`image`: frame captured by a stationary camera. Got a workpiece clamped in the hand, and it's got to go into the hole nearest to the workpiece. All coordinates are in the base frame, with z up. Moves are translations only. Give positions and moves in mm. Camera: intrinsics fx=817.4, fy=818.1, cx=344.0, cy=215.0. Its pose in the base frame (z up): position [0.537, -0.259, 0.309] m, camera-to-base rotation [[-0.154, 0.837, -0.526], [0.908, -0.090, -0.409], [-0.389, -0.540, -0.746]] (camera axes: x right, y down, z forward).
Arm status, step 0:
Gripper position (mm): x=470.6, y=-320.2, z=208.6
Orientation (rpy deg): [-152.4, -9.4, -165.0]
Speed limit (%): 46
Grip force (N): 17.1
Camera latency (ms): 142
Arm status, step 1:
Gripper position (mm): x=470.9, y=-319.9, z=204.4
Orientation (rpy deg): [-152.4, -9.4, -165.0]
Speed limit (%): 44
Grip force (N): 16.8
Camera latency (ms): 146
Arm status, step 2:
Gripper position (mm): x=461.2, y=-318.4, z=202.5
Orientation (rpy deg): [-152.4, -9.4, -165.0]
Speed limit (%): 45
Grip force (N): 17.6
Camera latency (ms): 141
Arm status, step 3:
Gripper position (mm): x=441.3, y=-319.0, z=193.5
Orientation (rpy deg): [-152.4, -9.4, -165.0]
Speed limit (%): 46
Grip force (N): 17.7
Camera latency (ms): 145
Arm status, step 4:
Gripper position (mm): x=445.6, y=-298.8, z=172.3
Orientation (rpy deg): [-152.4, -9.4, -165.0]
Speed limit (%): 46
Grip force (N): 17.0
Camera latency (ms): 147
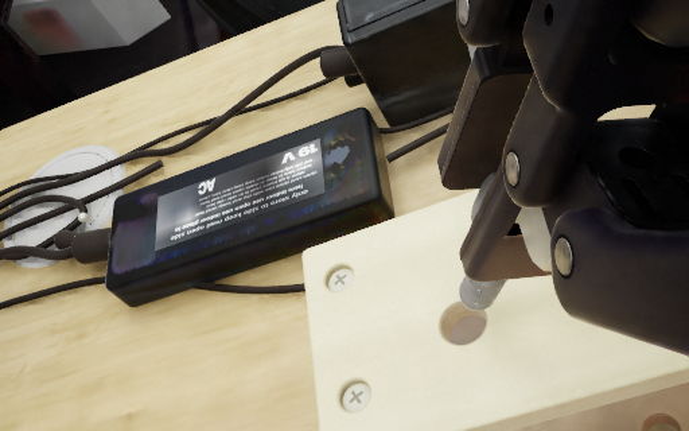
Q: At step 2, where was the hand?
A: x=461.2, y=-318.4, z=202.5
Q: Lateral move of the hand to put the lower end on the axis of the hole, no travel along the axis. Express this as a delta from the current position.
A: x=1.5, y=-5.2, z=0.0
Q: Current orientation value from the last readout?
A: [-152.4, -9.4, -165.0]
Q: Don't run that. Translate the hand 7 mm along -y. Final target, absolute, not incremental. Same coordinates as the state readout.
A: x=445.6, y=-305.8, z=172.3
